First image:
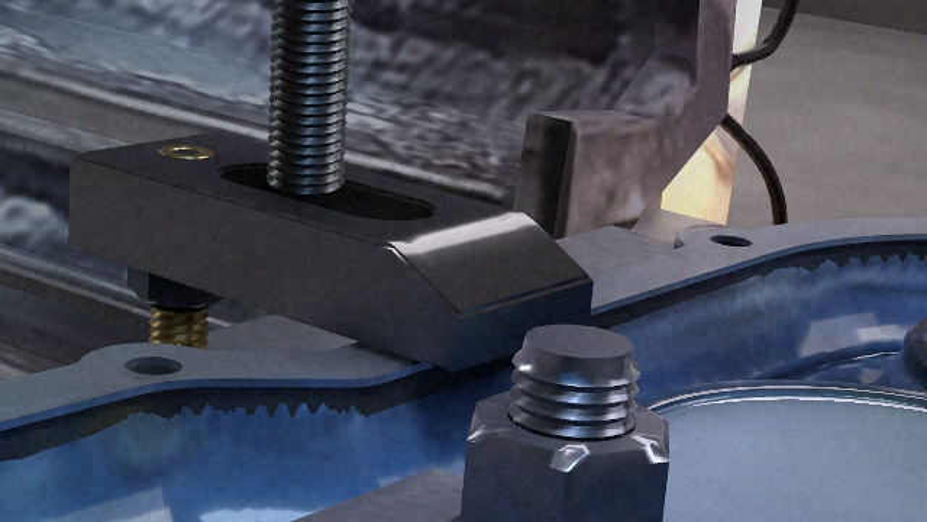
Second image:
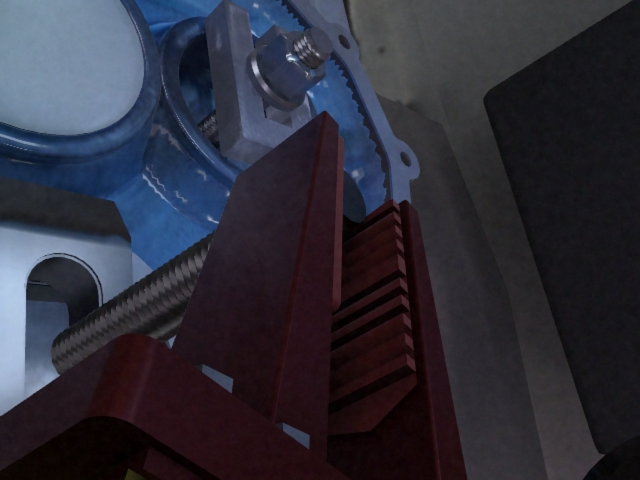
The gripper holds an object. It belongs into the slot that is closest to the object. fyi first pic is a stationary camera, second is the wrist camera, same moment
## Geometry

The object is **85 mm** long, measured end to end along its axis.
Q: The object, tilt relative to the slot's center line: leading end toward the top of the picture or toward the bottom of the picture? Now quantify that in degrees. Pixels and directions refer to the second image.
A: down, 7°
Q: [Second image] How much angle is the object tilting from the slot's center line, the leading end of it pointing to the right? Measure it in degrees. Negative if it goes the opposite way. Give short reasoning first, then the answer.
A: Leading end at (78, 356)
50 mm back along its center line: (215, 272)
If it were straight, that would be at (193, 287)
The difference has a component of 23.1 px to the right
At about 4.38 px/mm, that's 23.1 / 4.38 = 5.3 mm
Its back end leans asin(5.3 / 50) = 6° that way, so its leading end points to the left
Answer: -6
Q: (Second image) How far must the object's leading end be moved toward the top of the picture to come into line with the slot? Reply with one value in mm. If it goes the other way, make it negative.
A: 1.9
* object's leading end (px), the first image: (305, 179)
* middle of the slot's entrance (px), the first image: (323, 190)
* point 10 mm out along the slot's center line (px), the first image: (326, 139)
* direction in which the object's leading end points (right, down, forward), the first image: [-0.07, 0.91, 0.41]
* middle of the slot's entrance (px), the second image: (65, 348)
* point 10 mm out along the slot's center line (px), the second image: (83, 336)
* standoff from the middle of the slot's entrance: 2.0 mm
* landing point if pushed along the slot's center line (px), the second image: (75, 359)
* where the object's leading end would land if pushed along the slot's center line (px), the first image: (304, 189)
